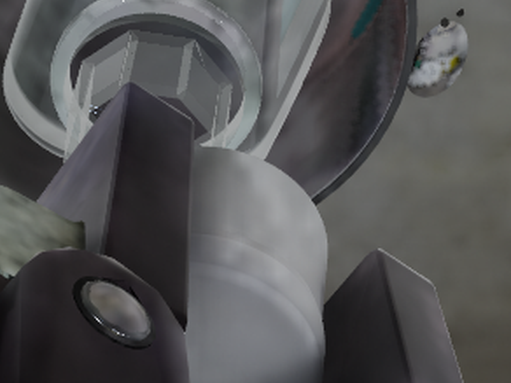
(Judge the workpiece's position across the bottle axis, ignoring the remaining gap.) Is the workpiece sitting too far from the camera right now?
No

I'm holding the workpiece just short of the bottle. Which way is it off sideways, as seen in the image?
Right.

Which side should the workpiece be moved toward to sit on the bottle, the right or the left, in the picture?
left

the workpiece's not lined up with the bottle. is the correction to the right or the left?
to the left
